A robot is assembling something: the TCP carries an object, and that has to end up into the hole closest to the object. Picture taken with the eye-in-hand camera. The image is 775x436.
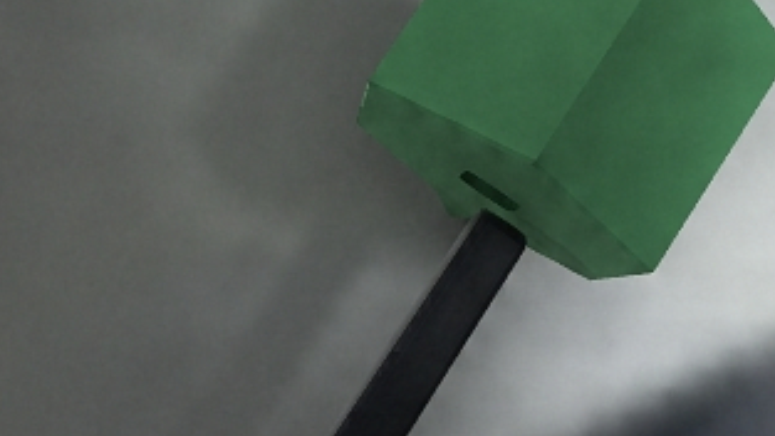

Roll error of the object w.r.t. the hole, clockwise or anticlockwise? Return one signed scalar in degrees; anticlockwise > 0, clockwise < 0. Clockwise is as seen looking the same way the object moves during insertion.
-6

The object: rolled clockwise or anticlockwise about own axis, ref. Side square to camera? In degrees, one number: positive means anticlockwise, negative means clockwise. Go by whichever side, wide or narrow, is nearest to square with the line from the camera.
-13

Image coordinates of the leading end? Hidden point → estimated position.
(505, 221)

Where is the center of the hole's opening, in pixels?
(489, 191)

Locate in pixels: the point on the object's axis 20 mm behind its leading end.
(435, 328)

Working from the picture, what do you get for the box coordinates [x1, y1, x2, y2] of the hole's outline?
[459, 171, 520, 211]

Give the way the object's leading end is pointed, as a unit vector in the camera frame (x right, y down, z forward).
[0.55, -0.83, 0.06]

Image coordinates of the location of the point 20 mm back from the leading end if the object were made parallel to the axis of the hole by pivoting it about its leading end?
(435, 328)

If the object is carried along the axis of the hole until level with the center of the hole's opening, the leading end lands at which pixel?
(513, 209)
